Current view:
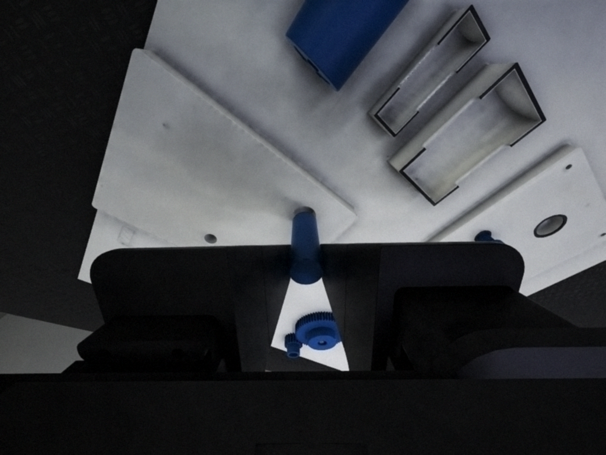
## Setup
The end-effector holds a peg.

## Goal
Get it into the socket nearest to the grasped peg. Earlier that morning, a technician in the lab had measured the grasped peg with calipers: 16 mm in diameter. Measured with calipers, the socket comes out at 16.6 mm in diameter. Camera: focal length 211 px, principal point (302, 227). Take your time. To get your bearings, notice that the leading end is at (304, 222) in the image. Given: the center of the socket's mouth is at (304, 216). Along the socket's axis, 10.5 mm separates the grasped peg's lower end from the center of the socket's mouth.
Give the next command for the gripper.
Swing the peg's back end 5 degrees away from the viewer, pivoting on its leading end. Move the peg 2.3 mm away from the viewer. Then guide it straight in.
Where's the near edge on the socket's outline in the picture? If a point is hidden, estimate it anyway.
(303, 206)
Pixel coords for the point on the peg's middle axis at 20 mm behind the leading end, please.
(305, 238)
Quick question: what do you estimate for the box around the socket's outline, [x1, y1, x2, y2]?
[292, 206, 315, 226]
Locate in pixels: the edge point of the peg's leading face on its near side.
(304, 211)
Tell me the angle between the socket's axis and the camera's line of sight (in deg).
32
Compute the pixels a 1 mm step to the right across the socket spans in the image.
1.4
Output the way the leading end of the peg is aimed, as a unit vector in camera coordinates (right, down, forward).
[-0.01, -0.50, 0.87]
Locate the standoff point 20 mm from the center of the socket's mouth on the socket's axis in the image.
(304, 233)
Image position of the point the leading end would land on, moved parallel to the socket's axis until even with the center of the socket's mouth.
(304, 214)
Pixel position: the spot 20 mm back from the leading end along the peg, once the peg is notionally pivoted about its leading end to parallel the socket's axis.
(305, 241)
